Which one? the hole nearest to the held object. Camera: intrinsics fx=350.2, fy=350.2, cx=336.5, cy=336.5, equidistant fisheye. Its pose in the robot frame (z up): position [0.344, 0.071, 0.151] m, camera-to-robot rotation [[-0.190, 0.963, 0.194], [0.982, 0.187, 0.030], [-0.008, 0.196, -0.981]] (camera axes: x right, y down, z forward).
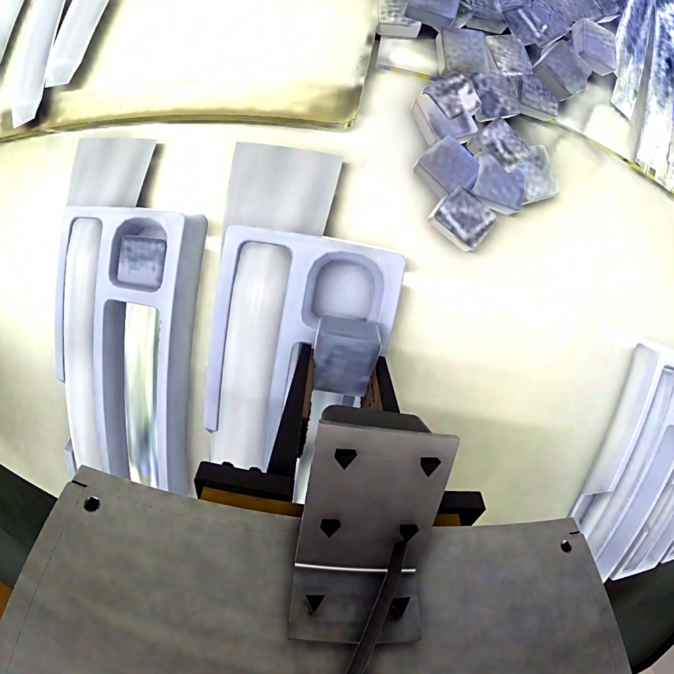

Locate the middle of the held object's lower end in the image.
(343,346)
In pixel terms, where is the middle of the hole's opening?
(343,297)
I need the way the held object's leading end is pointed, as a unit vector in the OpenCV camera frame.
[0.01, -0.53, 0.85]
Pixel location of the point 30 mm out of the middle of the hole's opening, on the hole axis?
(344,303)
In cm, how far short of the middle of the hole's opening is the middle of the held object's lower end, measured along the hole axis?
Hard to tell when looking along the axis: about 0.5 to 2.3 cm. A look from the side would help.
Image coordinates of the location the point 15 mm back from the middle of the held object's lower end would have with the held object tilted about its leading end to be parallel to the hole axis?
(343,353)
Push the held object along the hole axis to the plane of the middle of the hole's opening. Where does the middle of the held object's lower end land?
(343,342)
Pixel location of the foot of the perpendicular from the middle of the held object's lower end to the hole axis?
(343,298)
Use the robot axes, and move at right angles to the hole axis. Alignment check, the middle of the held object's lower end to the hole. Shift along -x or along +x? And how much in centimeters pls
-x, 2.2 cm
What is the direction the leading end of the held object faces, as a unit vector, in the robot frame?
[-0.34, -0.06, -0.94]
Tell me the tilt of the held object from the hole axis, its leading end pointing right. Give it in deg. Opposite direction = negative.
0
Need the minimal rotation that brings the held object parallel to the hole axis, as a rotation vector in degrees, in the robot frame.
[4, -20, 0]
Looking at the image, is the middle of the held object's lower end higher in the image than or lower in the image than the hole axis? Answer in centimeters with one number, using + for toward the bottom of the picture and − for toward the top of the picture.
2.3
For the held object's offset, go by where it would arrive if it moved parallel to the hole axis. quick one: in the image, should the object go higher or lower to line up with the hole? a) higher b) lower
a
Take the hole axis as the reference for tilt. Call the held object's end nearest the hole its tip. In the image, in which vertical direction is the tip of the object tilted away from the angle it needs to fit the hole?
Up
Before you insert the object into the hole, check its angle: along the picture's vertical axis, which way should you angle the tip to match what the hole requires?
Down
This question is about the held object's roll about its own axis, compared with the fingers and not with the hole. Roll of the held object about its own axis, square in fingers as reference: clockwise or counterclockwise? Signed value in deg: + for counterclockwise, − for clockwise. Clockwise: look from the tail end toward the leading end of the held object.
0
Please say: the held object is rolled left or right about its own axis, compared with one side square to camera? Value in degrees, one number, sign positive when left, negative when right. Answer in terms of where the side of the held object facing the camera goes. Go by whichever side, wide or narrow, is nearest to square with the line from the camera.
-12
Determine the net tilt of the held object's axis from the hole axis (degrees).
20°
